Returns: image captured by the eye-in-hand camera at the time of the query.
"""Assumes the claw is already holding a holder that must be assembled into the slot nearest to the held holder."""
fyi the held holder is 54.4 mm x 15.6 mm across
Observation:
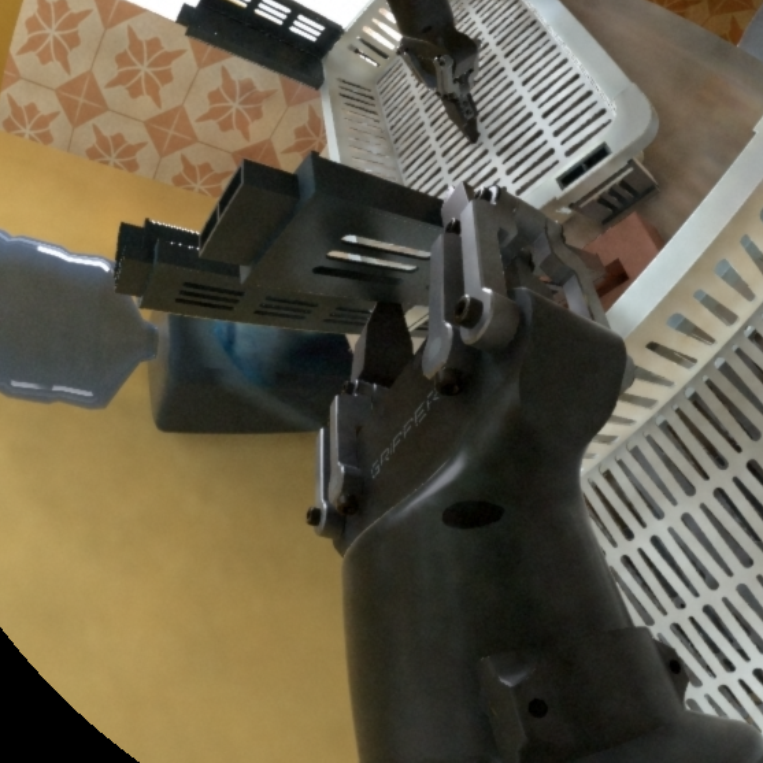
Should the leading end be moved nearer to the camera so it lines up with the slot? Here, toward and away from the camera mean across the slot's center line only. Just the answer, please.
yes
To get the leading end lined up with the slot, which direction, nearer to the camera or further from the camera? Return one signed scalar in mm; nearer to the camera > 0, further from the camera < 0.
6.1
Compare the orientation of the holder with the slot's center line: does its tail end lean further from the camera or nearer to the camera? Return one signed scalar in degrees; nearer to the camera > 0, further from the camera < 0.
2
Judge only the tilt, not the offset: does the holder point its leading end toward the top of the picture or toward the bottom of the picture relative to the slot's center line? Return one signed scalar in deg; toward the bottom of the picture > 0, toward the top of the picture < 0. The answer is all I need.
-2
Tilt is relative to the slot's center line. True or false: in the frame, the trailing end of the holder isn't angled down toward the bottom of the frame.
False
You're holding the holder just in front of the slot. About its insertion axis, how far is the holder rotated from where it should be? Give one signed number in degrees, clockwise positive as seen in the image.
+2°
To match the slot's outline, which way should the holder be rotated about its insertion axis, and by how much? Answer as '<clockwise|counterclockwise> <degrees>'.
counterclockwise 2
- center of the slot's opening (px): x=590, y=290
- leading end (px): x=579, y=287
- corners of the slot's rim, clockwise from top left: x=553, y=300, x=618, y=257, x=629, y=278, x=563, y=320
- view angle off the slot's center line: 26°
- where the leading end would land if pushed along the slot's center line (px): x=582, y=288
